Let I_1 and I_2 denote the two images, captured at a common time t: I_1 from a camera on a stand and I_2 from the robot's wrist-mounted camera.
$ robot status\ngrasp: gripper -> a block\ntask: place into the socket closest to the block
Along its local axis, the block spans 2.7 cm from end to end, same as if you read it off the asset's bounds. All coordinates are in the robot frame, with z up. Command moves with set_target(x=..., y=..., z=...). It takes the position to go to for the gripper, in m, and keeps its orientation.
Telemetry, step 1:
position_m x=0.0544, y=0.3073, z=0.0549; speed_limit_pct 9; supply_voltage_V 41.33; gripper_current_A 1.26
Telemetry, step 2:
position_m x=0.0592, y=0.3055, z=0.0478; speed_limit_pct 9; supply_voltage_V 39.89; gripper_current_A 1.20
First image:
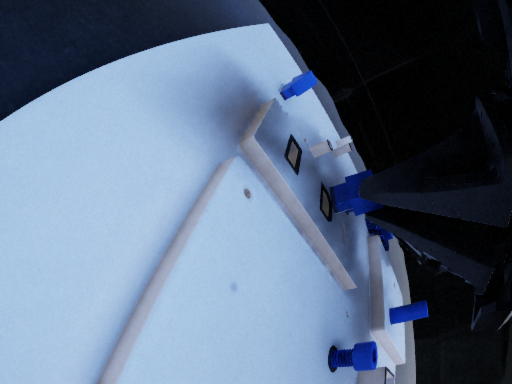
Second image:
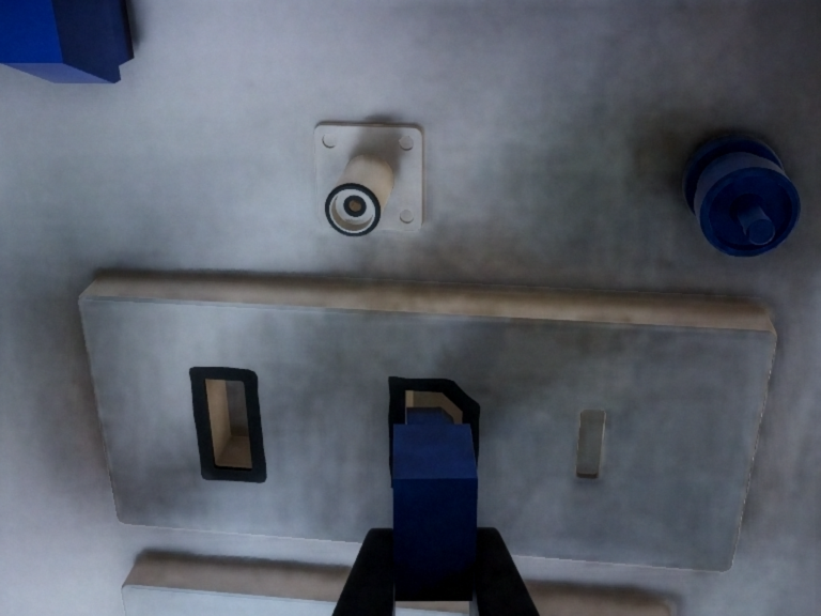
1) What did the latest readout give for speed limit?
9%
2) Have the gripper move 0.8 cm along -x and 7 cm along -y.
set_target(x=0.0512, y=0.2355, z=0.0478)
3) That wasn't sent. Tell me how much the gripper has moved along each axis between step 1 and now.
x=0.0048, y=-0.0018, z=-0.0071
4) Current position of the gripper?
x=0.0592, y=0.3055, z=0.0478
